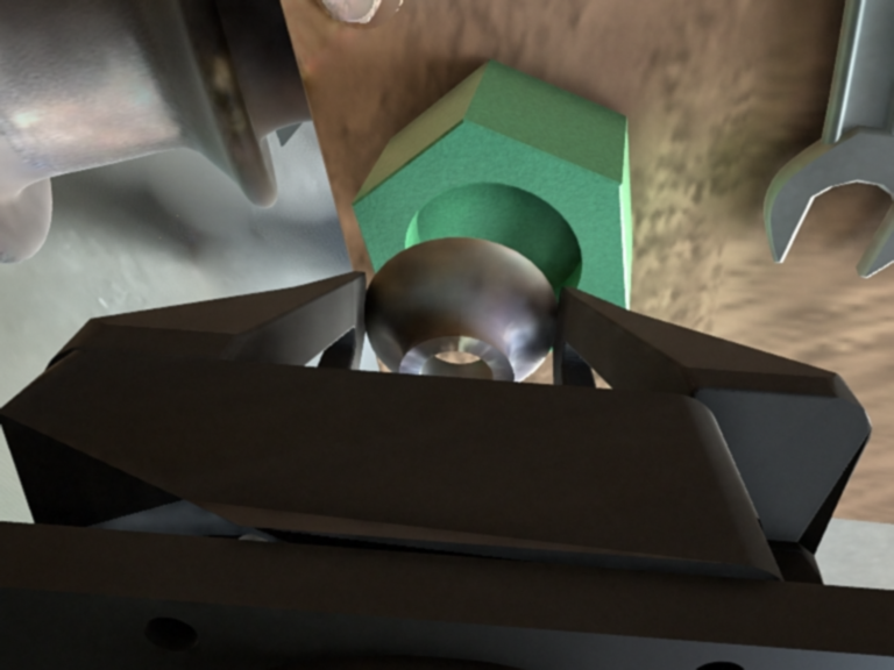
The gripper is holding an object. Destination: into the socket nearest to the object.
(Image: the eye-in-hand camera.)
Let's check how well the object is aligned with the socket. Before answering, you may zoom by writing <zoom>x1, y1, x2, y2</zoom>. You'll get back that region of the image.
<zoom>350, 90, 700, 440</zoom>
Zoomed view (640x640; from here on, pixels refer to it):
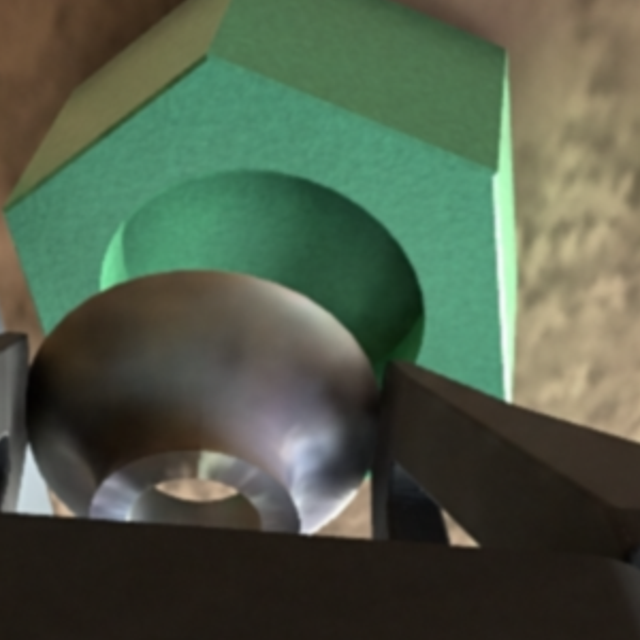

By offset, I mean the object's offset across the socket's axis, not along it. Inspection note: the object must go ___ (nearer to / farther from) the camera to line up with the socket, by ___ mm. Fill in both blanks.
Farther from, 2.5 mm

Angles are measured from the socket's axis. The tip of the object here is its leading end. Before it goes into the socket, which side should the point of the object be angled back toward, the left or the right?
It should be angled back toward the right.

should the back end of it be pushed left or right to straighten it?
left
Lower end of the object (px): (202, 404)
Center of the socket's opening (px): (258, 314)
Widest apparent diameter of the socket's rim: 328 px
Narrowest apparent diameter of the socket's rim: 263 px
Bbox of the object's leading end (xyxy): [30, 262, 377, 522]
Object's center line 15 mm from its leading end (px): (196, 491)
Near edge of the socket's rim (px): (301, 177)
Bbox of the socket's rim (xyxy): [101, 169, 424, 437]
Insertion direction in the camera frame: [0.22, -0.66, 0.72]
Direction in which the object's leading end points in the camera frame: [0.06, -0.69, 0.72]
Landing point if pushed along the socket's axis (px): (237, 292)
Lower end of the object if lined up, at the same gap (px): (226, 427)
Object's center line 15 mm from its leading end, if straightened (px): (175, 487)
